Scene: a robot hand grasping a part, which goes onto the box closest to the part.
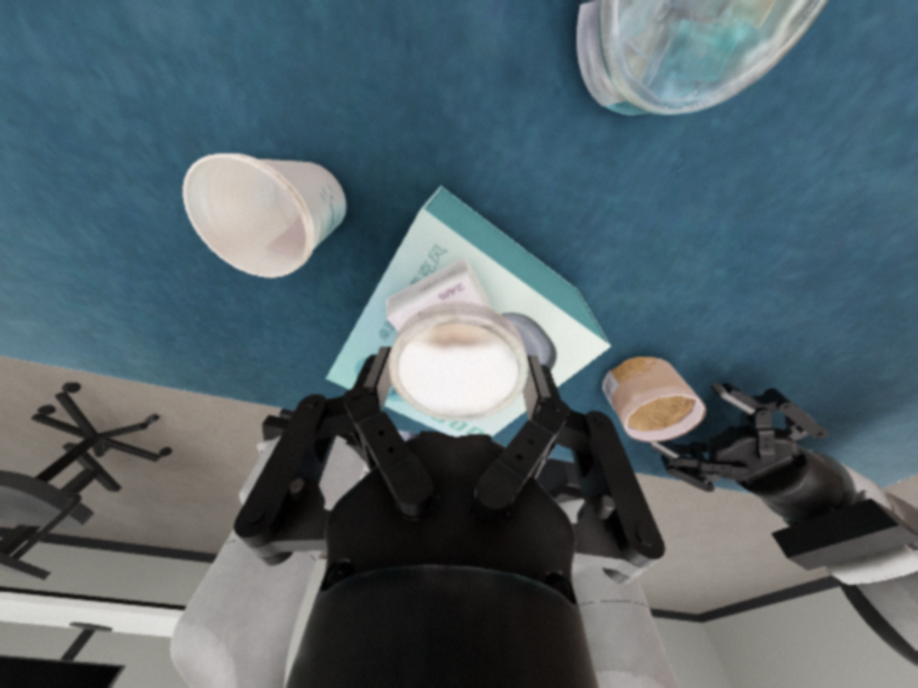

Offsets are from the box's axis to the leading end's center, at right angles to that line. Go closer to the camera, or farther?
Farther.
